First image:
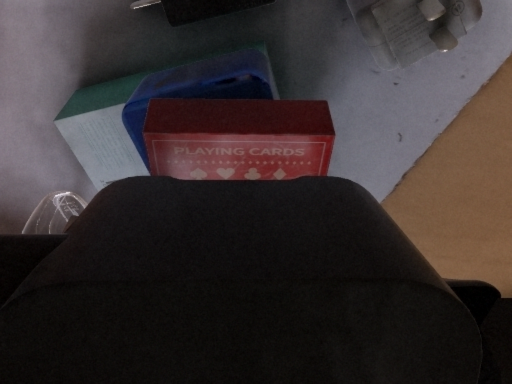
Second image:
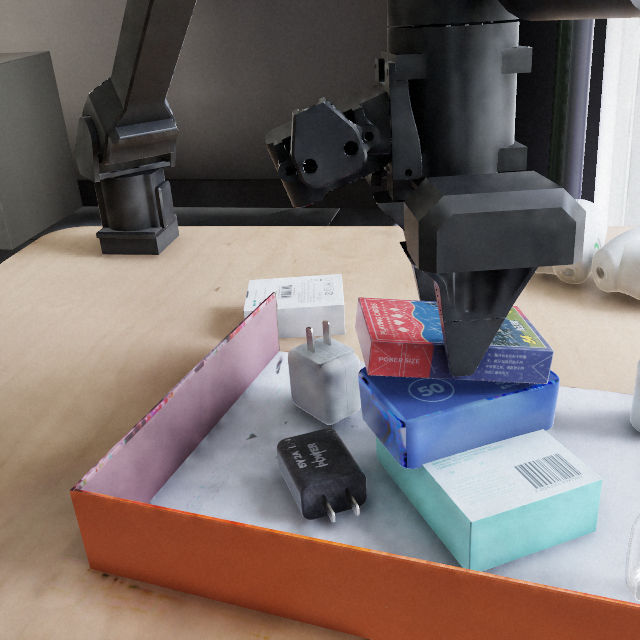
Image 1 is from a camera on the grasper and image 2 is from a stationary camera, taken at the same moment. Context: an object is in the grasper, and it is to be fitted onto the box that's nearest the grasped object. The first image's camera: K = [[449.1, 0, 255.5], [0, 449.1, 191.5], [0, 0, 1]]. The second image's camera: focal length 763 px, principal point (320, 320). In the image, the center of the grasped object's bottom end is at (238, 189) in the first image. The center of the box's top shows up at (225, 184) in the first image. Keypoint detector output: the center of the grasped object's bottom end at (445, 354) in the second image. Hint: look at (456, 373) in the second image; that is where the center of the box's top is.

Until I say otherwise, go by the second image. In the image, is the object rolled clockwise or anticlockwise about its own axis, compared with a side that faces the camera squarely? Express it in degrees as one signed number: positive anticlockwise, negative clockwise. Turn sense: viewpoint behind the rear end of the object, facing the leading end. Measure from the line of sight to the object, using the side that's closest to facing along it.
+16
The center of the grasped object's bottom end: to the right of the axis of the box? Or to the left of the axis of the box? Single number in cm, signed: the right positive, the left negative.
-0.58
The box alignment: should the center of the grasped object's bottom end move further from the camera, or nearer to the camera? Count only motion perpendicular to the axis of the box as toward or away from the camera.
nearer
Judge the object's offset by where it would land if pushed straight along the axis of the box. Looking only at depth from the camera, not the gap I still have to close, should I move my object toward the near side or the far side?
Toward the near side.
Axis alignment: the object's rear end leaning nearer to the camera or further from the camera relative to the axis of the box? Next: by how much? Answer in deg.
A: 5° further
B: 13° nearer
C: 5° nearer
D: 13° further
A
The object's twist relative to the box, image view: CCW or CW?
CW
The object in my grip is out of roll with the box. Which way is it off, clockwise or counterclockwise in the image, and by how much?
Clockwise, by 17°.
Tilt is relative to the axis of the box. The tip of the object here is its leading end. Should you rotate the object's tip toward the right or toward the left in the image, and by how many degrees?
Toward the right, 8°
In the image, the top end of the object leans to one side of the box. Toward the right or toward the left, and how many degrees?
Toward the right, 8°
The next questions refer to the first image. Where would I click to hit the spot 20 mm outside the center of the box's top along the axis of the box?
(220, 216)
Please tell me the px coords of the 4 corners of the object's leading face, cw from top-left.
(149, 97), (327, 99), (299, 252), (175, 252)
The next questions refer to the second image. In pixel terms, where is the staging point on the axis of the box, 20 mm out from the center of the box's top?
(457, 338)
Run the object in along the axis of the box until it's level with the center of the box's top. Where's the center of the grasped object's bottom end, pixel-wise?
(445, 368)
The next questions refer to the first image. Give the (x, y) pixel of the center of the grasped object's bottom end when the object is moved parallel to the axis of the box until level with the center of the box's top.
(239, 176)
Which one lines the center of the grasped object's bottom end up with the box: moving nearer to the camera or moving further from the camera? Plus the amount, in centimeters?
further, 0.51 cm
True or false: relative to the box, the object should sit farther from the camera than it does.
True
